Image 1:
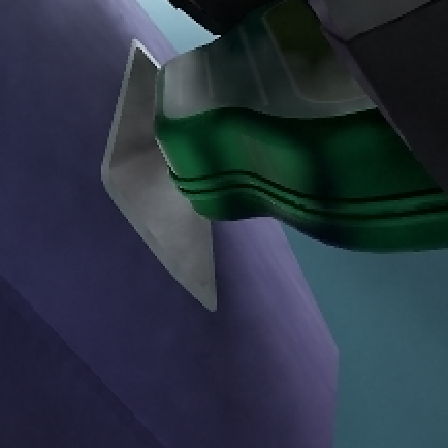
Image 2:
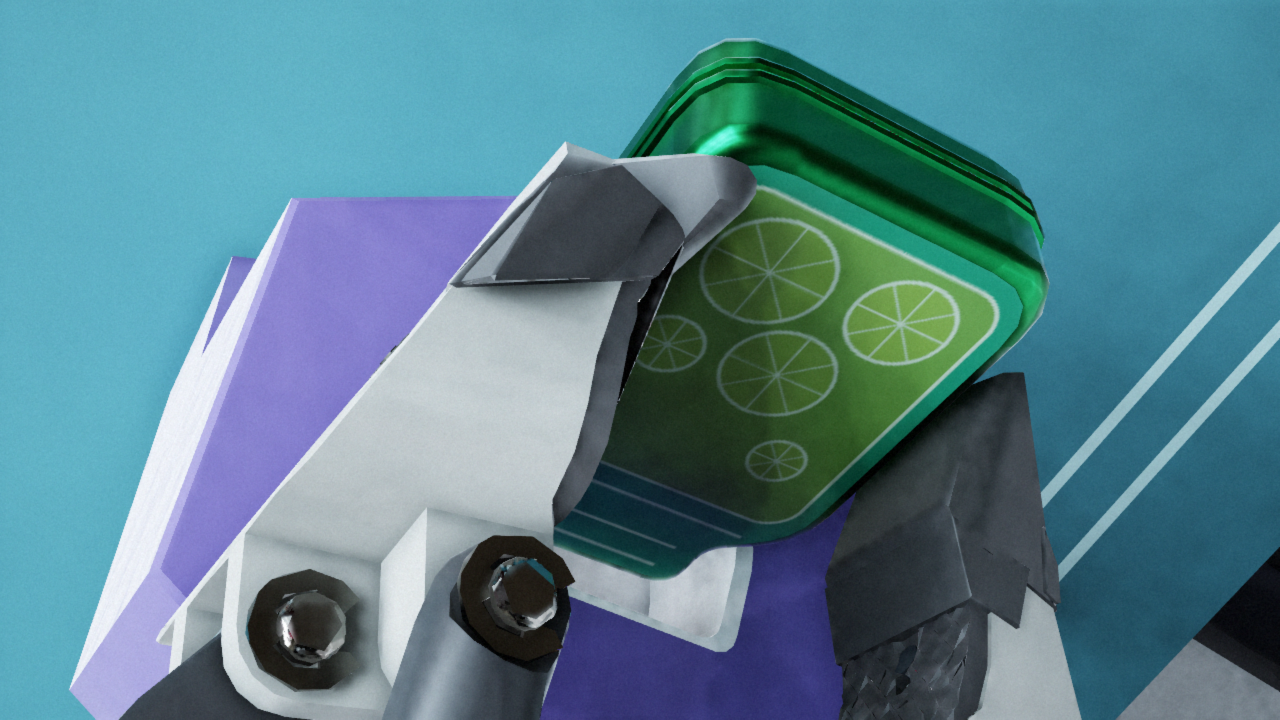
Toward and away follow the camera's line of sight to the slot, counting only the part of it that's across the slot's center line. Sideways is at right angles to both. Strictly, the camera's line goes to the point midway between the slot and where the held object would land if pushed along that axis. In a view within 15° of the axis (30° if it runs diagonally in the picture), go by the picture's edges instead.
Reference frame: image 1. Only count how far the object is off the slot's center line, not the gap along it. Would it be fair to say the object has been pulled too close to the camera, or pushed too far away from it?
pulled

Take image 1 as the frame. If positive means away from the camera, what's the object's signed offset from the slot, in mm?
-0.9 mm

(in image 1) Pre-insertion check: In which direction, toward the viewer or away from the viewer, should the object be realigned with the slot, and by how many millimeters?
Away from the viewer, 0.9 mm

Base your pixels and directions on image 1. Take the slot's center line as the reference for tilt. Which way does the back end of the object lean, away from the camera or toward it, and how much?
Away from the camera, 6 degrees.

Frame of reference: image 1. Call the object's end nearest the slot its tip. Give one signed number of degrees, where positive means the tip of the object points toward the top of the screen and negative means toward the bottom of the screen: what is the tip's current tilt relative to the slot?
11
